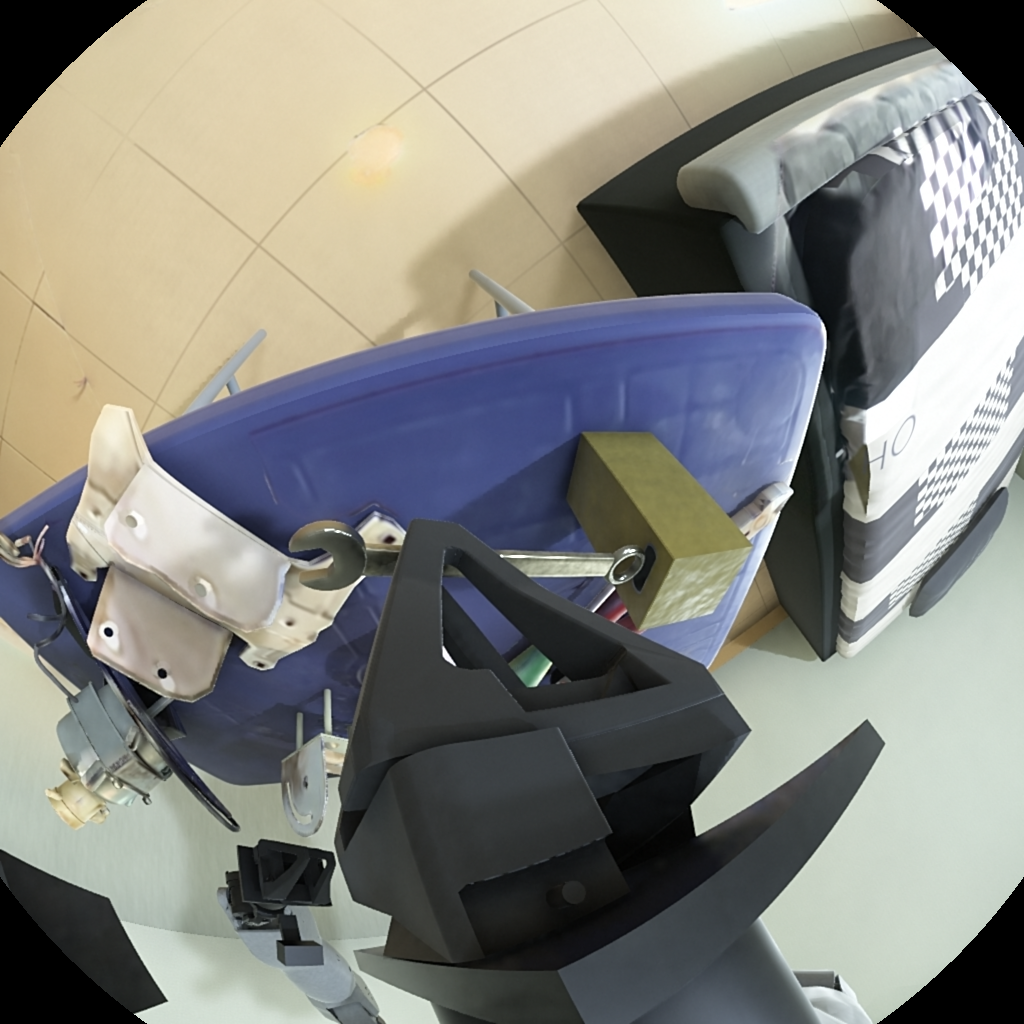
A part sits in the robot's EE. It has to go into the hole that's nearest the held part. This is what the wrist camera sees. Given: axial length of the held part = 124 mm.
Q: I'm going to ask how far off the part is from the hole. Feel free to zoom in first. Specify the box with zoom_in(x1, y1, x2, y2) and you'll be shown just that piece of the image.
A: zoom_in(430, 490, 690, 750)
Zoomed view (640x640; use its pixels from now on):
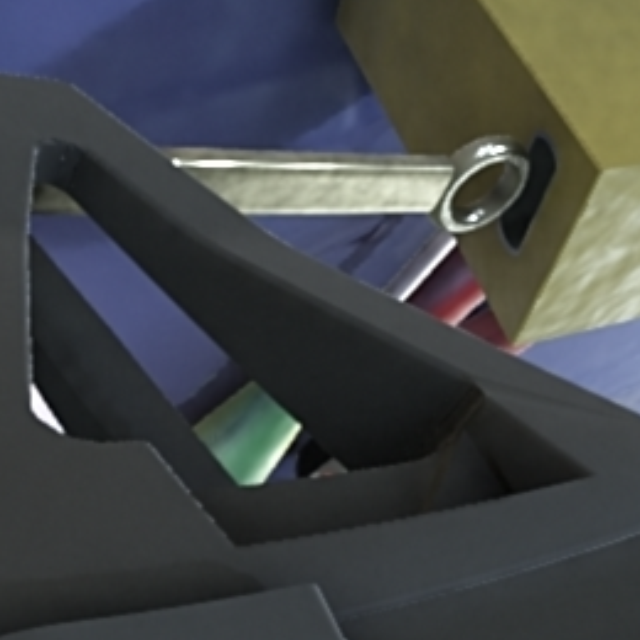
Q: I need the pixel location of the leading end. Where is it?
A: x=519, y=184
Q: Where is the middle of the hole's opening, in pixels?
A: x=526, y=193
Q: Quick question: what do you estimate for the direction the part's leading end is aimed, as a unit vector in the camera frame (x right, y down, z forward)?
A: [0.87, 0.07, 0.48]
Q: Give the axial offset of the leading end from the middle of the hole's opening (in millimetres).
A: 1
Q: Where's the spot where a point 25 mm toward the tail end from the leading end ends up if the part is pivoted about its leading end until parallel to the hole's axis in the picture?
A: x=377, y=204
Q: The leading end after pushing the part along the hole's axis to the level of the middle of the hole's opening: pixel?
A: x=525, y=183
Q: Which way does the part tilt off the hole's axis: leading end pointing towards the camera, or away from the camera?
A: Away
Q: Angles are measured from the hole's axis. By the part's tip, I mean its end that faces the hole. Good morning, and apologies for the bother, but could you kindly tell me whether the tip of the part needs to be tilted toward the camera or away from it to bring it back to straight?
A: Toward
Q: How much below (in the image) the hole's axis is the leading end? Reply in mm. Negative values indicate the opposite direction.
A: -2
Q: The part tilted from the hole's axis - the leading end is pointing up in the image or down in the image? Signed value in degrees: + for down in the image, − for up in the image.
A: +5
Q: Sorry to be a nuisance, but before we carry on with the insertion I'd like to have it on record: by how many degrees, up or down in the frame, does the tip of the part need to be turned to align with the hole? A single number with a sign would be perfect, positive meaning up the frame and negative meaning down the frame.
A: +5°
